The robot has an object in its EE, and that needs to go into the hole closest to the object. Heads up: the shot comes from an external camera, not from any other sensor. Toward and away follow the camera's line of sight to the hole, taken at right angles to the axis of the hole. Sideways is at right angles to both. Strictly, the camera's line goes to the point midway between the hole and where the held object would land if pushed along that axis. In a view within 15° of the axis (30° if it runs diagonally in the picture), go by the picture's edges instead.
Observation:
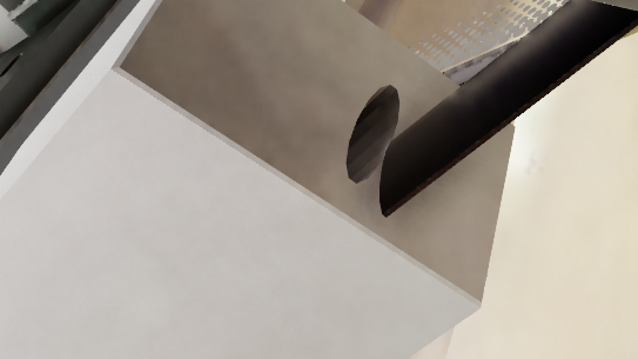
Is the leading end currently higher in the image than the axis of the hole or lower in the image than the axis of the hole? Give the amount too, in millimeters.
5.4 mm lower

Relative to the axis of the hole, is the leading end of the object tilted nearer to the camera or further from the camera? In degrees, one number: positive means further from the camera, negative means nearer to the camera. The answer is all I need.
-16

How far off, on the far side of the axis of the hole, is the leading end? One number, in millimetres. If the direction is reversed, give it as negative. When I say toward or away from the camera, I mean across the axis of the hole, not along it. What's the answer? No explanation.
-8.3

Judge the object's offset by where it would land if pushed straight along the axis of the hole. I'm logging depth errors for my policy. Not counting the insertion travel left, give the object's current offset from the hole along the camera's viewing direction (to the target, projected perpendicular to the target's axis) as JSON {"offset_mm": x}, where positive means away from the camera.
{"offset_mm": -8.3}

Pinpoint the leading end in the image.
[390, 176]

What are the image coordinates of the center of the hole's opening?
[374, 131]

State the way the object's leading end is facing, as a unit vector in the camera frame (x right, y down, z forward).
[-0.76, 0.59, 0.27]

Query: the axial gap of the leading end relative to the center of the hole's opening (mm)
4.5

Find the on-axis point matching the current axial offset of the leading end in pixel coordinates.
[395, 112]

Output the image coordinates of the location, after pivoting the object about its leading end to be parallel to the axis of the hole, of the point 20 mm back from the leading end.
[497, 86]

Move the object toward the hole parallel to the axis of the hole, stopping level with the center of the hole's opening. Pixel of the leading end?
[368, 194]
